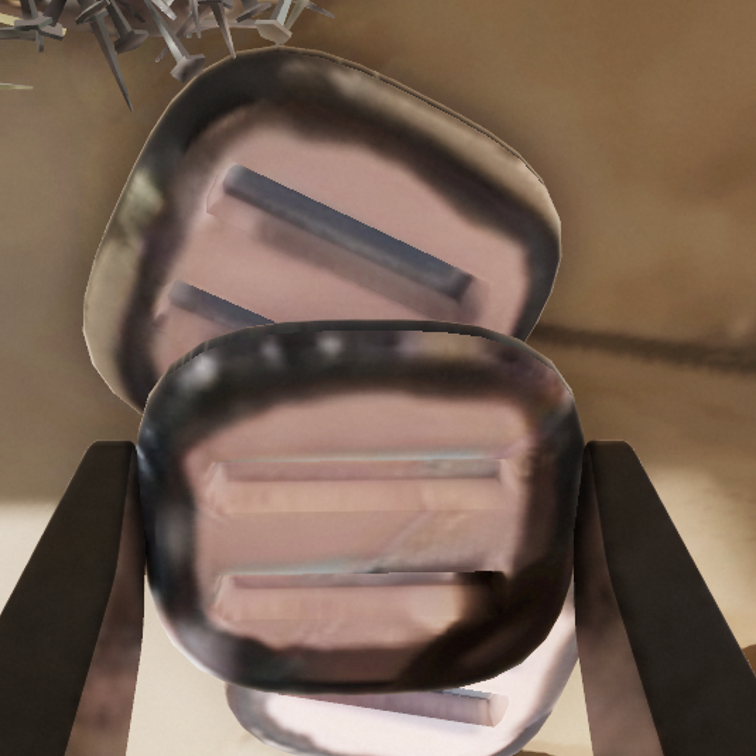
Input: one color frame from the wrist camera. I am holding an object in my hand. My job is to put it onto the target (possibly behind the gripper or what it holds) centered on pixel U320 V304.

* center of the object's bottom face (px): (360, 502)
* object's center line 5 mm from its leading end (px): (361, 531)
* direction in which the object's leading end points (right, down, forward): [-0.04, -0.56, 0.83]
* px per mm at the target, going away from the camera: 8.6
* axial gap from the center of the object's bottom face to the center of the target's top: 10.3 mm
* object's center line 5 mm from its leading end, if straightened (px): (362, 531)
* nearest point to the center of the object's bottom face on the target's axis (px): (321, 354)
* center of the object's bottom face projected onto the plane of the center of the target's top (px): (357, 447)
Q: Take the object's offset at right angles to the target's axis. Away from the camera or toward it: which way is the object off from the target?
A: away
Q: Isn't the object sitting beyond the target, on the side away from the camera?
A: Yes
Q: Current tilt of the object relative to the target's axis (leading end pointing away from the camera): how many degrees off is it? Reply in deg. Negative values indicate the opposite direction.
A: 0
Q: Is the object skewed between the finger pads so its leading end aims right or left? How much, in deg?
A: left, 1 deg
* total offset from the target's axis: 18.4 mm
